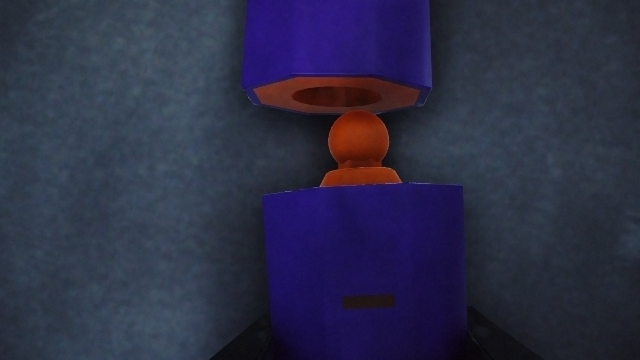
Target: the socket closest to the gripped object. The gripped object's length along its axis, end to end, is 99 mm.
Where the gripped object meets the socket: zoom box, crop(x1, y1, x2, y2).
crop(260, 40, 540, 320)
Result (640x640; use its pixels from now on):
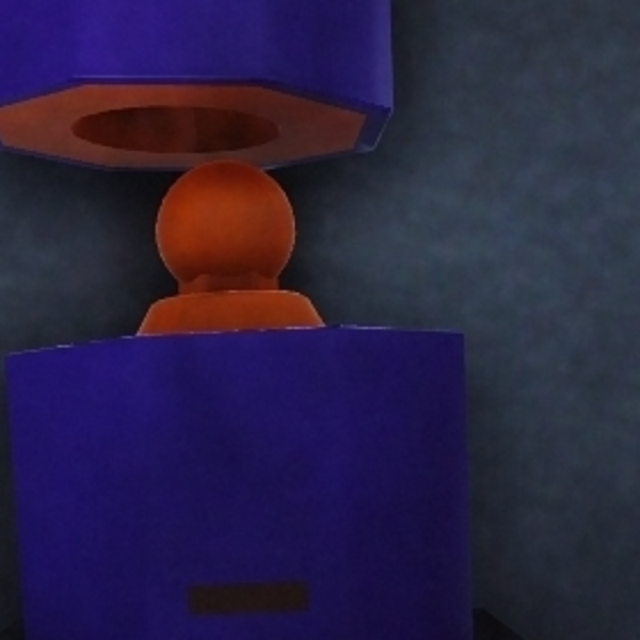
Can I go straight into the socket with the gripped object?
Not yet. Tilt the gripped object's tail end 3.7° left, pivoting on its leading end. Shift the gripped object 4 mm left and 4 mm away from the camera. Then slide it straight in.
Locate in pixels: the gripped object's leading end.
(221, 162)
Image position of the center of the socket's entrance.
(176, 129)
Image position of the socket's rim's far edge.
(177, 149)
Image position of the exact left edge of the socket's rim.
(74, 128)
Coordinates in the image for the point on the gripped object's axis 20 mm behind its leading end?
(234, 414)
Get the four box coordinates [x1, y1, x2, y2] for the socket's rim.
[74, 107, 276, 149]
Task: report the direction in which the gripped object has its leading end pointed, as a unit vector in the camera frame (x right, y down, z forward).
[-0.05, -0.99, 0.10]
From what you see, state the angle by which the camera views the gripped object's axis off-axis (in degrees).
78.8
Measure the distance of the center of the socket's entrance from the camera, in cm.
13.2 cm
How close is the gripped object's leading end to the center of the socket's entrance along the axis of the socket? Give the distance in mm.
3 mm
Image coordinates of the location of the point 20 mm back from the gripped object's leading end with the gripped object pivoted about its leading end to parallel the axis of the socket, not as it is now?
(218, 414)
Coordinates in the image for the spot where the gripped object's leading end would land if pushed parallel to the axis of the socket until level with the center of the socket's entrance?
(222, 119)
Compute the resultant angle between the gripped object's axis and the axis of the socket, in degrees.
3.8
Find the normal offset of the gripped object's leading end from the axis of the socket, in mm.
6
